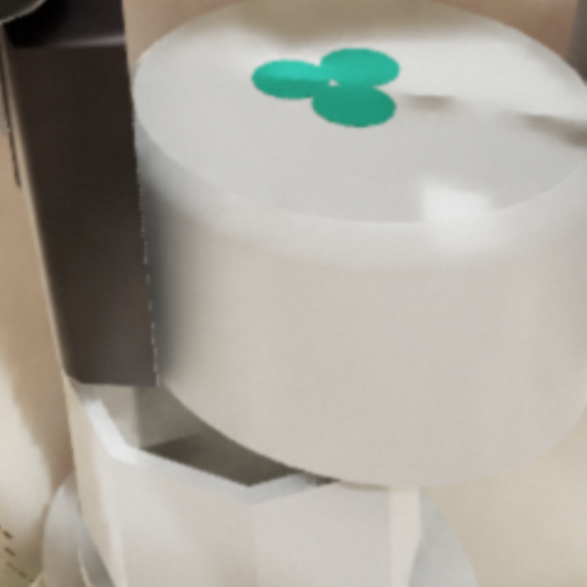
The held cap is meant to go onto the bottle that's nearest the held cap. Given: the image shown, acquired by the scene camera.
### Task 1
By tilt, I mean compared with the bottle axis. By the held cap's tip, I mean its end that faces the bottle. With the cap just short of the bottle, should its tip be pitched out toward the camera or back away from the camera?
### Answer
Out toward the camera
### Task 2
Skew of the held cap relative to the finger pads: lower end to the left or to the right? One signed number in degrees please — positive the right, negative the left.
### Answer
-1.2
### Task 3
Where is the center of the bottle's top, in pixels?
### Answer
(233, 369)
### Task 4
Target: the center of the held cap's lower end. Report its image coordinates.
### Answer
(345, 311)
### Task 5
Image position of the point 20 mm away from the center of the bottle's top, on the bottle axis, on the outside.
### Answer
(216, 133)
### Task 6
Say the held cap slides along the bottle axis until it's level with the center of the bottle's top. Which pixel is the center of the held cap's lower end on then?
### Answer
(346, 353)
